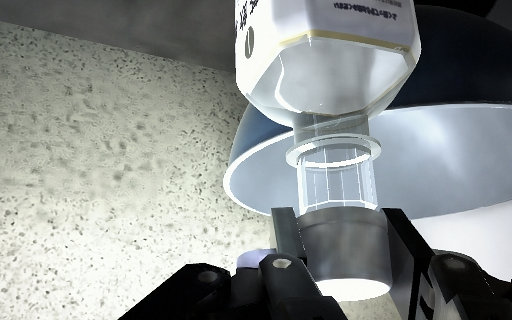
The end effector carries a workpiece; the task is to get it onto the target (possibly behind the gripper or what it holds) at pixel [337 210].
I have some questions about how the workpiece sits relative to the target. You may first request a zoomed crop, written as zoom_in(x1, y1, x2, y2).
zoom_in(250, 150, 420, 320)
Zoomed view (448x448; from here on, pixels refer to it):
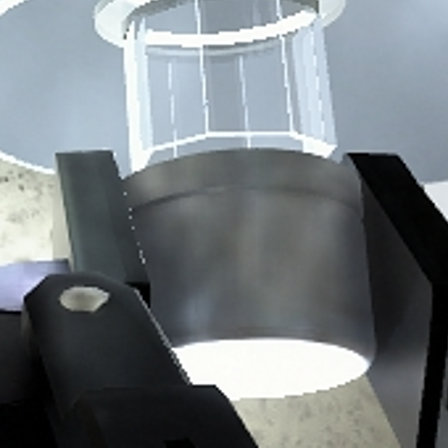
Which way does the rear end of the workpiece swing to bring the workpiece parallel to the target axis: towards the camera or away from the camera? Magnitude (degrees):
Away, 8.7°
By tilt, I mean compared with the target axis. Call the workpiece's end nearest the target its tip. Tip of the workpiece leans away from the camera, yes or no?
Yes
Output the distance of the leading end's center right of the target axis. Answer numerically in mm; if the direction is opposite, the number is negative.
-0.4
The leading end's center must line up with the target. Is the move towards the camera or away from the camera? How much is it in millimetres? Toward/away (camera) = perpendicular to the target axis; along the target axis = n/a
Away, 3.4 mm
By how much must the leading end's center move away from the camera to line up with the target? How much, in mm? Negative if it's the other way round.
3.4
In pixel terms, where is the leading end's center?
(231, 197)
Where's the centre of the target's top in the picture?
(231, 160)
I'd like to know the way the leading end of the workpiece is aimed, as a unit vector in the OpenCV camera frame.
[0.00, -0.87, 0.49]
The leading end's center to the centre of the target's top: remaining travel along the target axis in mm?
5.6 mm
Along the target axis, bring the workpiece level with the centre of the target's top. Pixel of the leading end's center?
(227, 153)
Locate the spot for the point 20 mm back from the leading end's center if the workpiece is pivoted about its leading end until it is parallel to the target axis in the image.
(245, 362)
